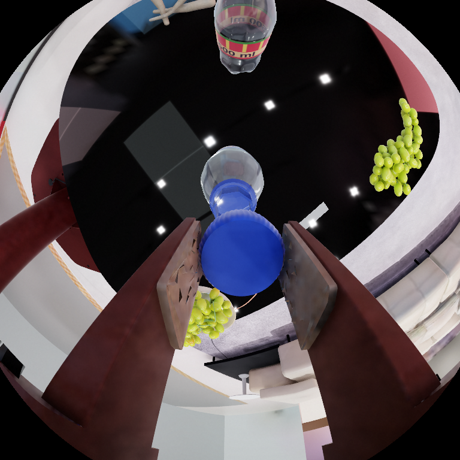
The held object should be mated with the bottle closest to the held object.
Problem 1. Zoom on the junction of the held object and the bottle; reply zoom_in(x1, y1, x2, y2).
zoom_in(170, 170, 300, 300)
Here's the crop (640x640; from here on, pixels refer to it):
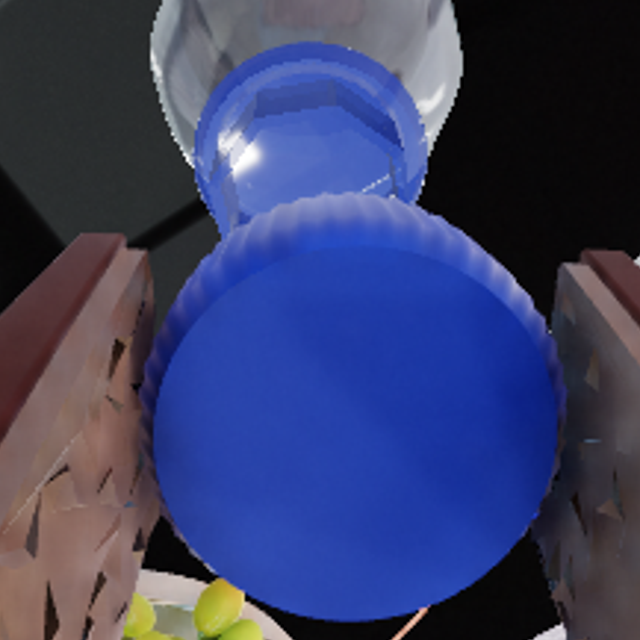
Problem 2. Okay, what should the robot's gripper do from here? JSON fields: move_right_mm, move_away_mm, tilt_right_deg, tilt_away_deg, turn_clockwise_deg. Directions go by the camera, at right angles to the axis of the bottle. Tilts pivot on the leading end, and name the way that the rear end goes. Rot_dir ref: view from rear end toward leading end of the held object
{"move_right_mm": -2.3, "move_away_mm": -0.2, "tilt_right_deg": -1, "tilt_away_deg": 15, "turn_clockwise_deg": 0}
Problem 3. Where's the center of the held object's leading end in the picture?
x=346, y=375
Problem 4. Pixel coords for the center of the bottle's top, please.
x=312, y=204
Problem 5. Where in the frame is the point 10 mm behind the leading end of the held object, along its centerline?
x=352, y=417
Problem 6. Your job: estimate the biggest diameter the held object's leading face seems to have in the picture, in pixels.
363
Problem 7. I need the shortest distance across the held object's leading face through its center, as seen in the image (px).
344
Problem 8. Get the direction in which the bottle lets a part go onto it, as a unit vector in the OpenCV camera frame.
[0.00, -0.47, 0.88]
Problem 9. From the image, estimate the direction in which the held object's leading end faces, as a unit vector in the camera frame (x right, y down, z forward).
[0.01, -0.22, 0.98]
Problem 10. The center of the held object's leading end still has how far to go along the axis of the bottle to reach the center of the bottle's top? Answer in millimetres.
37 mm
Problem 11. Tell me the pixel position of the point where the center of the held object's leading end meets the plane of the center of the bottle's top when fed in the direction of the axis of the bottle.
x=331, y=204
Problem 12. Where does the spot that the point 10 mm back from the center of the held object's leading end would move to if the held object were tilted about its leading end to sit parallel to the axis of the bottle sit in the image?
x=352, y=449
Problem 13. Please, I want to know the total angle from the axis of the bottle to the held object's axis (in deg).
15.4
